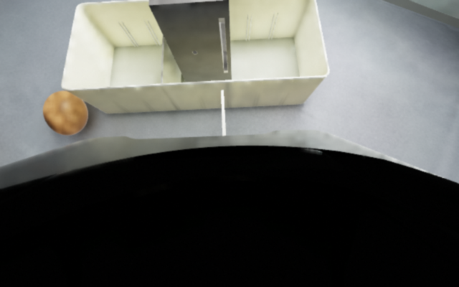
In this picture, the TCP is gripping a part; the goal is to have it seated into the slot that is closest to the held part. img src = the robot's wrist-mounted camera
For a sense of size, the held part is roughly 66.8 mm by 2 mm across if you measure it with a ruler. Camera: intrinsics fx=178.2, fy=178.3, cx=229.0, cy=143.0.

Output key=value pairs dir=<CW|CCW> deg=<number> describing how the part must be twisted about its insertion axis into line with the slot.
dir=CCW deg=2
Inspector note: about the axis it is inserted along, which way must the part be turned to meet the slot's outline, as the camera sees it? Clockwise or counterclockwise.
counterclockwise
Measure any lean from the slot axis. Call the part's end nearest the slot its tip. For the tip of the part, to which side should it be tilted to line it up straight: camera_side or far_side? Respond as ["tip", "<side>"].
["tip", "camera_side"]
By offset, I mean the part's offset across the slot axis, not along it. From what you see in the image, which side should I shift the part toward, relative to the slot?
The right
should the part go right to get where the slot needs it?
yes
